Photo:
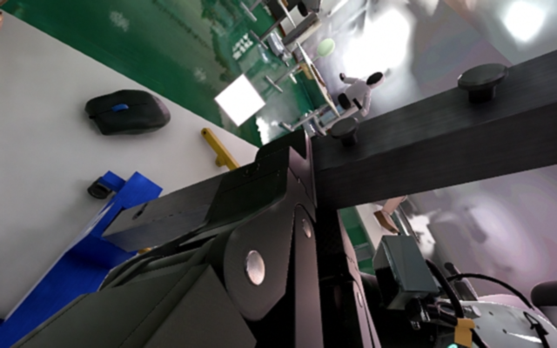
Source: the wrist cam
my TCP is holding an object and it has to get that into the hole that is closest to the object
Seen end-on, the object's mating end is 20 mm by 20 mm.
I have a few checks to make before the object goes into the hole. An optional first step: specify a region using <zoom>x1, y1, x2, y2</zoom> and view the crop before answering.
<zoom>10, 168, 190, 348</zoom>
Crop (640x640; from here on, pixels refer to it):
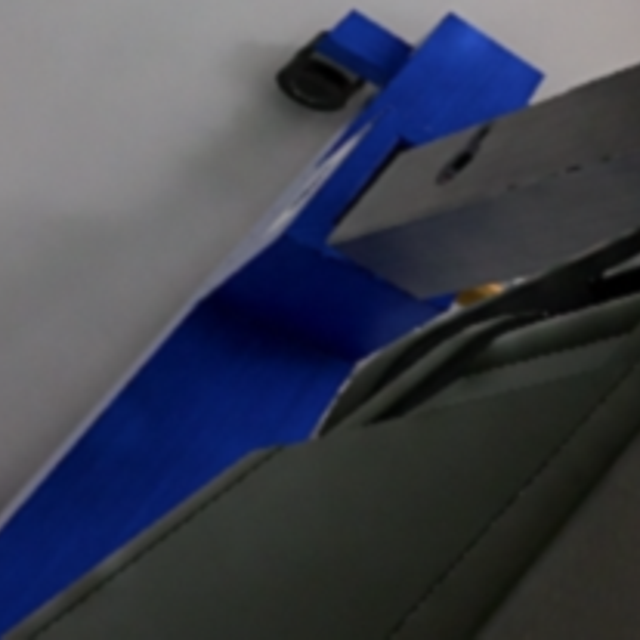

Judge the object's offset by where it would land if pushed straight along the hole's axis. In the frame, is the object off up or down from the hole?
down

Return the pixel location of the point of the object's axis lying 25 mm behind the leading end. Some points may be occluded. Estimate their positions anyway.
(489, 202)

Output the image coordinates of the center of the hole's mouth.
(417, 205)

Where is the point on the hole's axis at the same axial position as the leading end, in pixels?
(449, 183)

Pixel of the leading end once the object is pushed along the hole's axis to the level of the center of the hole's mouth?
(378, 247)

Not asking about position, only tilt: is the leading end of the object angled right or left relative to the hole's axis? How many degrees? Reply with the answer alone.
Left, 7.8°

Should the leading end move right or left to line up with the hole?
Right

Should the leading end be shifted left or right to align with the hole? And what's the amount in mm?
Right, 2 mm

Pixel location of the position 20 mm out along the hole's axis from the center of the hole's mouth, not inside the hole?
(467, 170)

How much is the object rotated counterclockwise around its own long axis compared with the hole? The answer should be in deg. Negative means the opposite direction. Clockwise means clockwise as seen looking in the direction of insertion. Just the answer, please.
-1.2

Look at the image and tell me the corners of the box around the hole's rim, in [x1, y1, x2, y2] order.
[330, 137, 491, 276]

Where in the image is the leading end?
(411, 225)

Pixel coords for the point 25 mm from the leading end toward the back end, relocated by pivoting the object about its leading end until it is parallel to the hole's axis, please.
(480, 177)

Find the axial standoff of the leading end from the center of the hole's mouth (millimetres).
13 mm

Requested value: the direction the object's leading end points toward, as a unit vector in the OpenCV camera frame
[-0.85, 0.27, 0.44]

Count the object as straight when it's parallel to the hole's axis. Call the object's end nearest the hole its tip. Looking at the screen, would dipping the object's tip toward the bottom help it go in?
Yes

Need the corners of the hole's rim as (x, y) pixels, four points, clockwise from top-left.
(399, 137), (491, 190), (437, 276), (330, 223)
